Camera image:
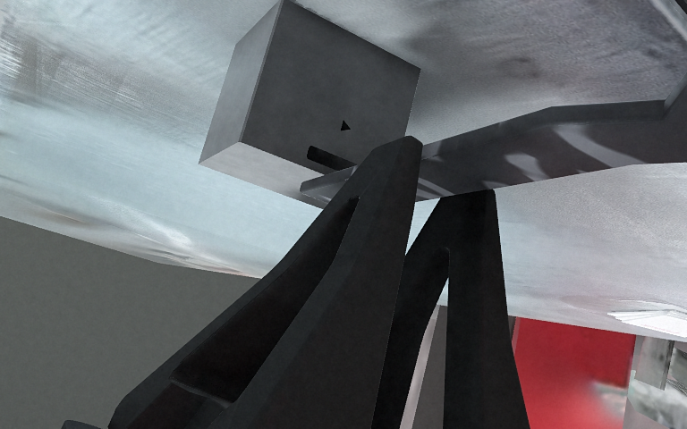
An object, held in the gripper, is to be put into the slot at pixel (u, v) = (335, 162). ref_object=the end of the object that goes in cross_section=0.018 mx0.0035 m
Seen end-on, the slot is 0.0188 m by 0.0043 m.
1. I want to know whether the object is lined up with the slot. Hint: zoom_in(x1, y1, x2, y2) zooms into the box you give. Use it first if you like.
zoom_in(230, 40, 530, 340)
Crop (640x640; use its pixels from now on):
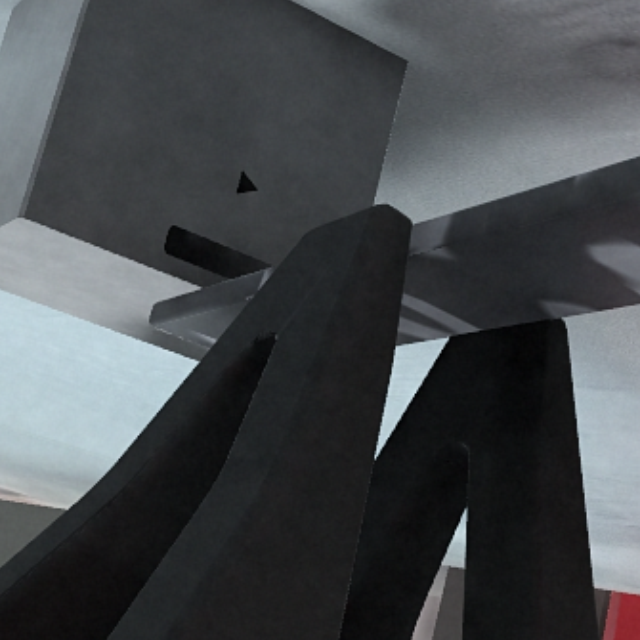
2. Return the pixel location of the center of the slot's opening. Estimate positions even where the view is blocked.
[225, 261]
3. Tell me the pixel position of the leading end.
[210, 336]
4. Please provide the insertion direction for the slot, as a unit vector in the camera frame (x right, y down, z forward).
[-0.47, 0.07, 0.88]
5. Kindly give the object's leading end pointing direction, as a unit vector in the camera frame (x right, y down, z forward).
[-0.46, 0.08, 0.88]
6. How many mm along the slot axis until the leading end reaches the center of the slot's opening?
5.5 mm
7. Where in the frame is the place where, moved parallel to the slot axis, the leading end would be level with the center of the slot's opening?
[192, 340]
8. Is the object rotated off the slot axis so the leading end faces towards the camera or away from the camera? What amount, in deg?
0 degrees
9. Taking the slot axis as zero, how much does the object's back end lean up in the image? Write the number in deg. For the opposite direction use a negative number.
1
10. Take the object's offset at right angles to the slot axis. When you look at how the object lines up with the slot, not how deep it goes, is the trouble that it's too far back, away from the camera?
No
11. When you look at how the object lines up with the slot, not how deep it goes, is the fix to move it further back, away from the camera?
Yes
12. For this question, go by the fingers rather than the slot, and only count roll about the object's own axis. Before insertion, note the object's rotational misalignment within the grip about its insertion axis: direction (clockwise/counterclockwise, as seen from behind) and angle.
Counterclockwise, 8°
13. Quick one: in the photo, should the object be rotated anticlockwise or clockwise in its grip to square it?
It should be rotated clockwise in its grip.
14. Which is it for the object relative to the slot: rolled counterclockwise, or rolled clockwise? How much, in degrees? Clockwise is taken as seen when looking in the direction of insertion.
clockwise, 2 degrees
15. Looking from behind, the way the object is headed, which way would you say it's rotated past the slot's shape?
Clockwise.
